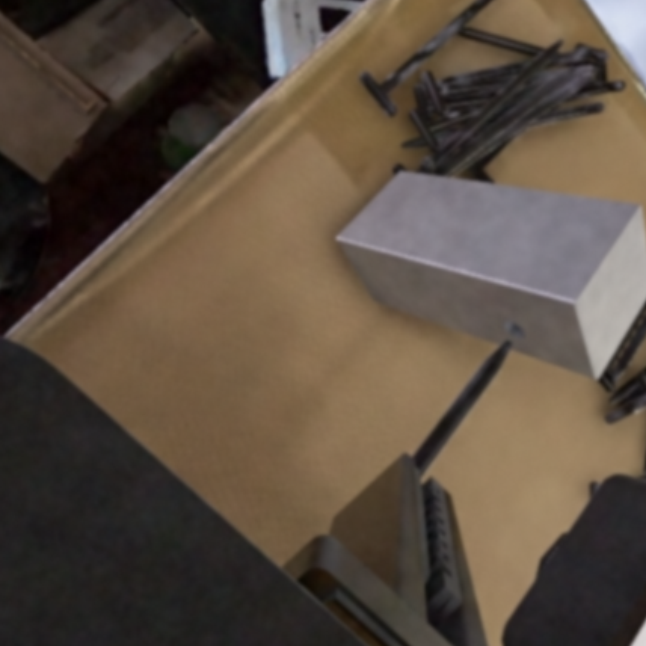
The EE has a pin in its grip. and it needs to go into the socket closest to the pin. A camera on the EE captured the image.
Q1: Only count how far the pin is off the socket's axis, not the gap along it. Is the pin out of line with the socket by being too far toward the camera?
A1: Yes

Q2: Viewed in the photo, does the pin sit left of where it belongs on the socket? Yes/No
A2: No

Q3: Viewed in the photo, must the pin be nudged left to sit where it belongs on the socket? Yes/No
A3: Yes

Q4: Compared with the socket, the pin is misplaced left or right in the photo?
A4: Right
